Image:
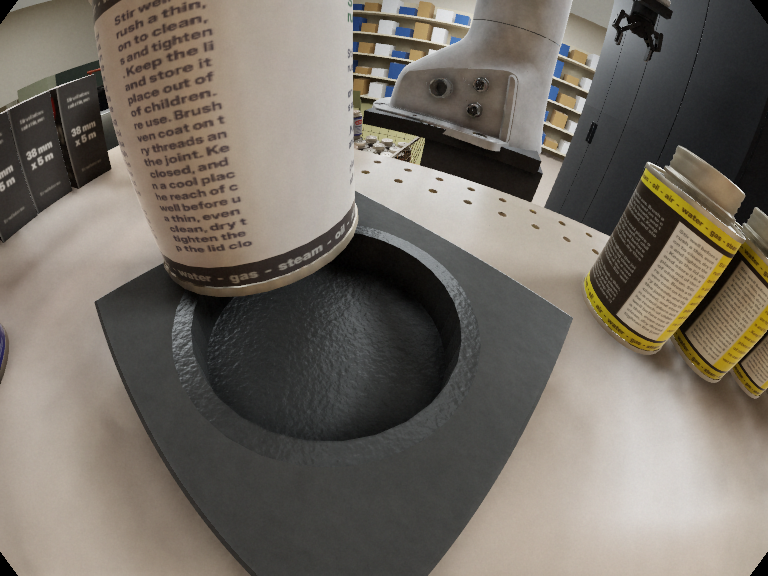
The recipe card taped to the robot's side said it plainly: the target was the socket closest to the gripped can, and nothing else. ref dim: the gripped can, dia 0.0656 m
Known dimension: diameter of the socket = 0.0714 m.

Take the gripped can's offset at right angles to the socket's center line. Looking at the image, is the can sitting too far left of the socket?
Yes
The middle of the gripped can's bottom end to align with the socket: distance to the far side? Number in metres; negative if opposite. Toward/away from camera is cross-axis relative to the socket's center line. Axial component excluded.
-0.0341
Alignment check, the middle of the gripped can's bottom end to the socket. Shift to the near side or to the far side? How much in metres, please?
Near side, 0.0341 m
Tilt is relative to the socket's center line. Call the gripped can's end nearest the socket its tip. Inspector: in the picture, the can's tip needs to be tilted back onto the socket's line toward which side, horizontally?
Left
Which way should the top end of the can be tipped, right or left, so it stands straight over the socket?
It should be tipped right.
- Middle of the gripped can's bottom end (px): [257, 224]
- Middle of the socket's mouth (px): [326, 306]
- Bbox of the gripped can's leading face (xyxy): [164, 180, 358, 297]
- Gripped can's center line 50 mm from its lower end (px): [229, 67]
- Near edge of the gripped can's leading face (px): [252, 295]
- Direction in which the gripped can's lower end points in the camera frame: [-0.03, 0.71, 0.70]
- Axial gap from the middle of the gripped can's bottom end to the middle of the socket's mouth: 0.0047 m
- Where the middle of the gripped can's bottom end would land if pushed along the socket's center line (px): [258, 236]
